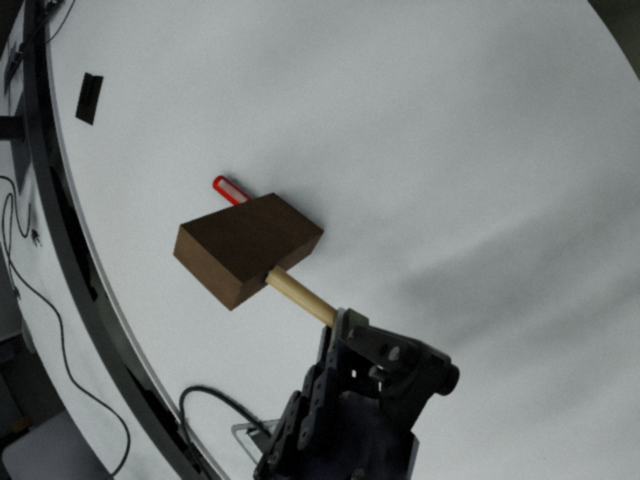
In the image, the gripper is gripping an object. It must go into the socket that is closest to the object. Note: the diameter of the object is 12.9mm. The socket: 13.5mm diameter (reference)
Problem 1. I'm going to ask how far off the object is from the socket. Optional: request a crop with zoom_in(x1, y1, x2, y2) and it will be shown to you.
zoom_in(240, 240, 340, 340)
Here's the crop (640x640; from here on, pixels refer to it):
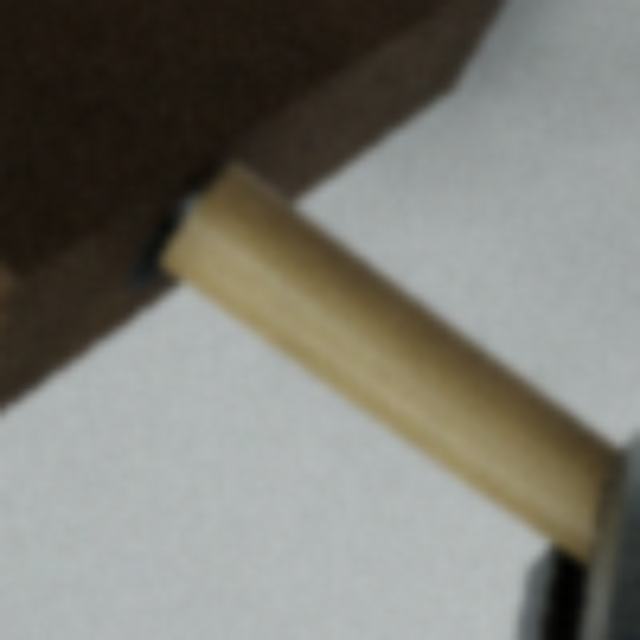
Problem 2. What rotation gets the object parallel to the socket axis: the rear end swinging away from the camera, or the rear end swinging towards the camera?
Towards
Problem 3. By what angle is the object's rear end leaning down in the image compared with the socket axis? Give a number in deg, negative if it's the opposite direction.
-3
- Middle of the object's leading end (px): (200, 214)
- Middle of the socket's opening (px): (177, 234)
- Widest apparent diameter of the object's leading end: 127 px
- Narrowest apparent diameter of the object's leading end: 18 px
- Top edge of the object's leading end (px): (238, 163)
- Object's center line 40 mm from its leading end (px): (521, 449)
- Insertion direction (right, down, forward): [-0.77, -0.60, 0.20]
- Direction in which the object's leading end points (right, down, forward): [-0.81, -0.58, 0.08]
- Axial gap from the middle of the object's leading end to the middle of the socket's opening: 2.5 mm
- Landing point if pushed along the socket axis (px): (182, 199)
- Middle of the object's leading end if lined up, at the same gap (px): (194, 249)
